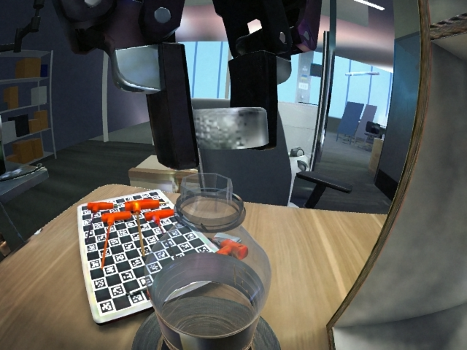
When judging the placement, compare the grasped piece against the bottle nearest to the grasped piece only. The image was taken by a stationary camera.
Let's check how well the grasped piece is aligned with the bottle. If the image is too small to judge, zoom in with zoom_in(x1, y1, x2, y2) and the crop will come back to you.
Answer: zoom_in(160, 90, 330, 260)
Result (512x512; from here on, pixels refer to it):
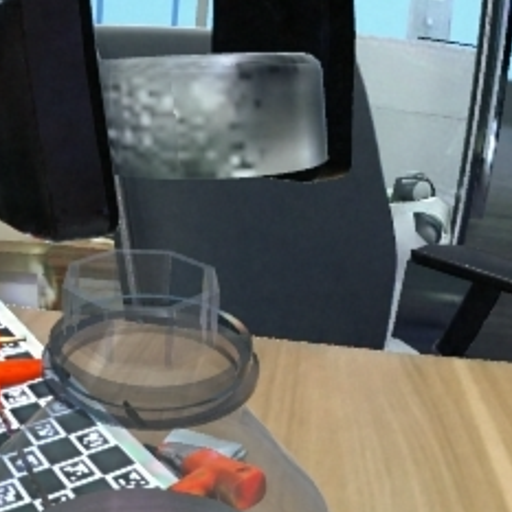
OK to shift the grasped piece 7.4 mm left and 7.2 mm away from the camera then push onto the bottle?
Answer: Not yet. Tilt the grasped piece's top 6.0° right and 3.4° toward the camera, pivoting on its lower end. Then make that move, and push it straight on.
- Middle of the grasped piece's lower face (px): [208, 156]
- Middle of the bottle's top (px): [140, 277]
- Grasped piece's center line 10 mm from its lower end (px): [205, 67]
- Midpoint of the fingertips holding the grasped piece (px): [178, 199]
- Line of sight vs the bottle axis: 66.6°
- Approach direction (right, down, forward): [-0.08, 0.93, 0.36]
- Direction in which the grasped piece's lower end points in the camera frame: [0.03, 0.95, 0.31]
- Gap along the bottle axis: 18.1 mm
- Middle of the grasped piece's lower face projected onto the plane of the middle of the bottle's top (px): [198, 303]
